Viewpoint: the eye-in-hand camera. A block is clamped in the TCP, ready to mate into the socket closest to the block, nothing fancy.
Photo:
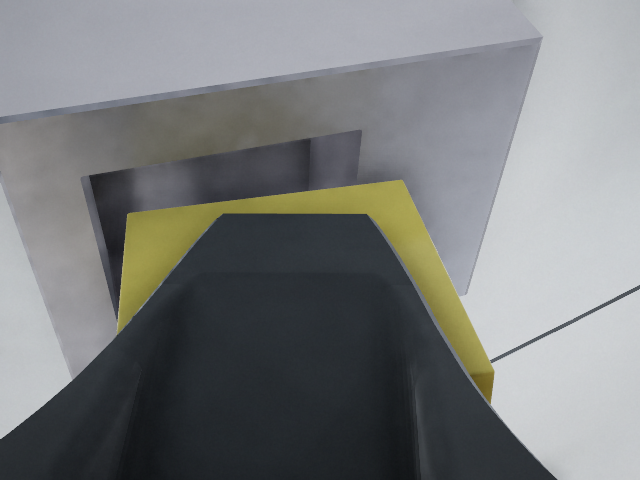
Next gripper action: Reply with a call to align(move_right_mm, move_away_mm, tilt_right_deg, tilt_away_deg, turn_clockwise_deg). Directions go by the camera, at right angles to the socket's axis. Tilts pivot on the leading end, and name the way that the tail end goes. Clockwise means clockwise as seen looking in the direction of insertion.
align(-4.2, -4.3, 6, 14, 2)
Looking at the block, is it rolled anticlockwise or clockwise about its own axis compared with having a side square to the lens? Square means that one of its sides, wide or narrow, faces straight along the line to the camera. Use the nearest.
clockwise
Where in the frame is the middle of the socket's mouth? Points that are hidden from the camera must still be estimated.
[233, 247]
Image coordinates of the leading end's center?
[278, 300]
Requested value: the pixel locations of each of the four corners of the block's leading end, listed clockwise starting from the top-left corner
[126, 212], [402, 178], [398, 370], [171, 404]
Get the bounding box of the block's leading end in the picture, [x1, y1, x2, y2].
[126, 178, 402, 404]
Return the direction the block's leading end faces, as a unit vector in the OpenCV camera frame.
[-0.16, -0.57, 0.81]
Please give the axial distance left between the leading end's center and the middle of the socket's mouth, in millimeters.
9.9
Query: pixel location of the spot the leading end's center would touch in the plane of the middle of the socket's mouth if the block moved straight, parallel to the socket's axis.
[262, 255]
